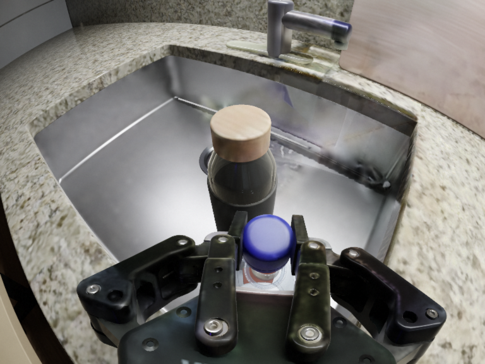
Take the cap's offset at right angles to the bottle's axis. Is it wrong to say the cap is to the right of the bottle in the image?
Yes

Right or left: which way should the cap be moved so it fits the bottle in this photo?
right
